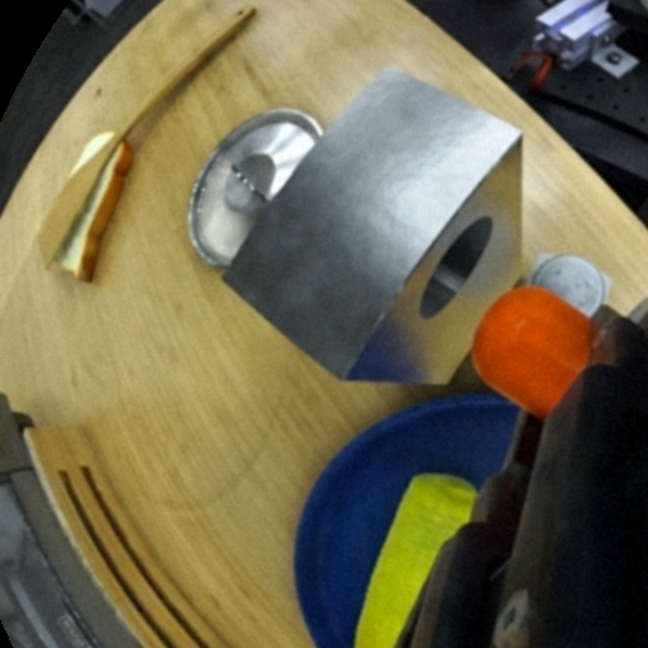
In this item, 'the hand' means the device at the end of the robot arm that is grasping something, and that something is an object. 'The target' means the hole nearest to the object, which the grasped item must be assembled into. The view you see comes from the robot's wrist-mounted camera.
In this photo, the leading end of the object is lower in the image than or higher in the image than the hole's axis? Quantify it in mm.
6.8 mm lower
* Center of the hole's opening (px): [457, 268]
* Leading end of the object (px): [484, 314]
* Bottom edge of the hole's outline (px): [424, 319]
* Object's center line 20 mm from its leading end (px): [542, 353]
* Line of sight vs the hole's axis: 74°
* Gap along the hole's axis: 15.2 mm
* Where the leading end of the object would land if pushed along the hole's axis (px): [442, 286]
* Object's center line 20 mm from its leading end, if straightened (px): [542, 353]
